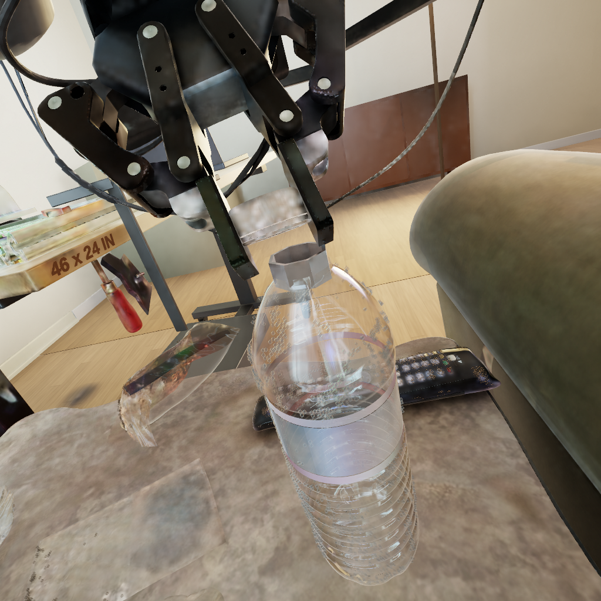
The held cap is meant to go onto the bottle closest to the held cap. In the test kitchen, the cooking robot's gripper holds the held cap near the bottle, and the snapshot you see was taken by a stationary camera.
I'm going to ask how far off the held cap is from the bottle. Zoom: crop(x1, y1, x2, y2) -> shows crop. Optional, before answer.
crop(210, 150, 380, 320)
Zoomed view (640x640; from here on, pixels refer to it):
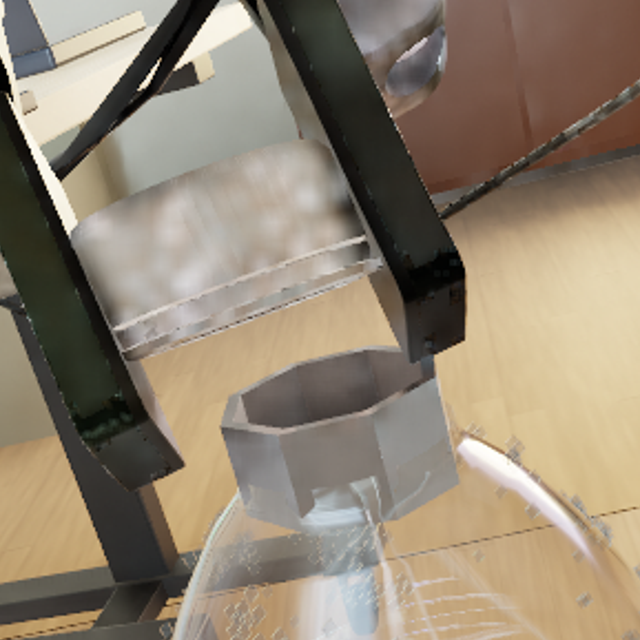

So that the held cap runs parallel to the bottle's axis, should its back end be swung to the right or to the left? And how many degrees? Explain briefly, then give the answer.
Leading end at [252, 318]
10 mm back along its center line: [216, 224]
If it were straight, that would be at [225, 222]
The difference has a component of 8.8 px to the left
At about 9.99 px/mm, that's 8.8 / 9.99 = 0.9 mm
Its back end leans asin(0.9 / 10) = 5° that way, so its leading end points to the right
Final answer: right, 5°

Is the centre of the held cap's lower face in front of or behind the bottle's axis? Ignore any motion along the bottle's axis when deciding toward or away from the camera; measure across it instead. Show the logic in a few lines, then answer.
Leading end at [252, 318], bottle at [327, 386]
Gap along the axis ≈ 9.9 mm
Pushed straight on, it lands at [277, 407]
Its miss has a component of 6.6 px toward the viewer
Scale that way ≈ 2.91 px/mm
Offset = 6.6 / 2.91 = 2.3 mm
Final answer: in front

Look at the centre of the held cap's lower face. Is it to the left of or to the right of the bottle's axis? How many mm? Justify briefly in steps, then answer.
Leading end at [252, 318], bottle at [327, 386]
Gap along the axis ≈ 9.9 mm
Pushed straight on, it lands at [277, 407]
Its miss has a component of 53.8 px to the left
Scale that way ≈ 9.42 px/mm
Offset = 53.8 / 9.42 = 5.7 mm
Final answer: left, 5.7 mm

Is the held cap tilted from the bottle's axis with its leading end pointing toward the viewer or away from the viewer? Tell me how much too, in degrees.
toward, 15°

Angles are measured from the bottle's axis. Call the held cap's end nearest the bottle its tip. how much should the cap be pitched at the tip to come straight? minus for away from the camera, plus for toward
-15°
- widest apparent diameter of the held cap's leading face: 299 px
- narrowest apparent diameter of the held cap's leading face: 6 px
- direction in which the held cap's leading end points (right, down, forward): [0.35, 0.92, 0.17]
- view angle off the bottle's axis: 72°
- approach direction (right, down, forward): [0.24, 0.87, 0.43]
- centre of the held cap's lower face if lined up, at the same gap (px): [304, 298]
